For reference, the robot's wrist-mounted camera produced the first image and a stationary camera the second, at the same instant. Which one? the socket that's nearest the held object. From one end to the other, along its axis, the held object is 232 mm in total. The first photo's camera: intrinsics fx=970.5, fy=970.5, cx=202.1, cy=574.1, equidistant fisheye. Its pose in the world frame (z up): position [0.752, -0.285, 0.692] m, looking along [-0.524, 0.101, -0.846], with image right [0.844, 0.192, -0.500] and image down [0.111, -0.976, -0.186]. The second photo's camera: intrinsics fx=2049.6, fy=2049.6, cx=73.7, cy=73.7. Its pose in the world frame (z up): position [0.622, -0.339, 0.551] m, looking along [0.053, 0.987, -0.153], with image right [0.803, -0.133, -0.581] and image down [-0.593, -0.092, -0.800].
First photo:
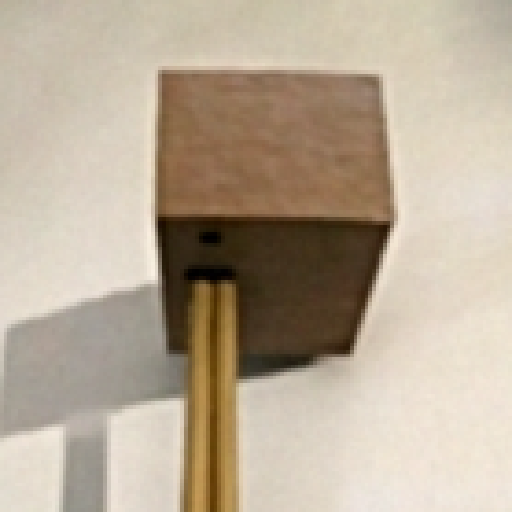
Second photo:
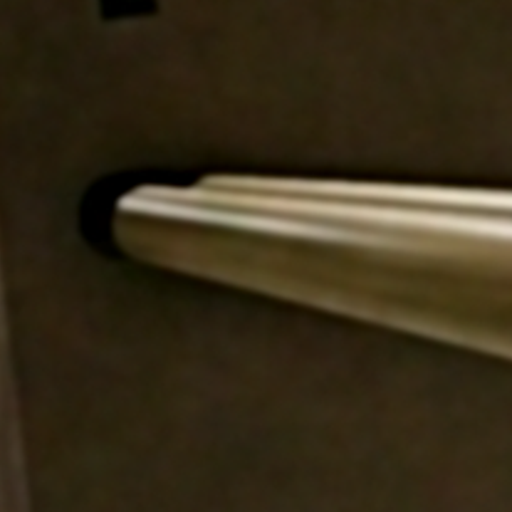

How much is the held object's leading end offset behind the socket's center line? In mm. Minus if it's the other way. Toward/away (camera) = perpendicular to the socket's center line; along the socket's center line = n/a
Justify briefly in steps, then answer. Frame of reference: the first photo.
The first photo: leading end at [212, 284], socket at [209, 274]
The second photo: leading end at [177, 218], socket at [155, 210]
Let g be the gap along the axis, d the offset away from the first photo's camera, and s the offset to the right in the first photo
s ≈ 0.7 mm
In the first photo it looks 2.5 mm out along the axis: 0.87 g + 0.5 d = 2.5
In the second photo it looks 0.4 mm across the axis (down is positive): 0.98 d - 0.21 s = 0.4
Solving: g = 2.6 mm, d = 0.6 mm
Answer: 0.6
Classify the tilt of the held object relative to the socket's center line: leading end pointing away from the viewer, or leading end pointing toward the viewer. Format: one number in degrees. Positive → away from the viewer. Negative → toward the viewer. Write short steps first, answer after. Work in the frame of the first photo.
Leading end at [212, 284]
30 mm back along its center line: [211, 401]
If it were straight, that would be at [212, 400]
The difference has a component of 1.1 px away from the viewer
At about 1.69 px/mm, that's 1.1 / 1.69 = 0.7 mm
Its tail end leans asin(0.7 / 30) = 1° that way, so its leading end points toward the viewer
Answer: -1
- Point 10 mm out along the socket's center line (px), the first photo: [209, 311]
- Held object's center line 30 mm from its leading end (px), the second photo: [356, 244]
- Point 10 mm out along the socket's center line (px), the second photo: [205, 214]
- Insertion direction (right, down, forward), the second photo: [-0.30, 0.04, 0.95]
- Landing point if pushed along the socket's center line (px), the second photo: [165, 217]
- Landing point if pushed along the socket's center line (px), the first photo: [212, 275]
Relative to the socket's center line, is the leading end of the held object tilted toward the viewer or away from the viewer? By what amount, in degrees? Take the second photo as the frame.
0°
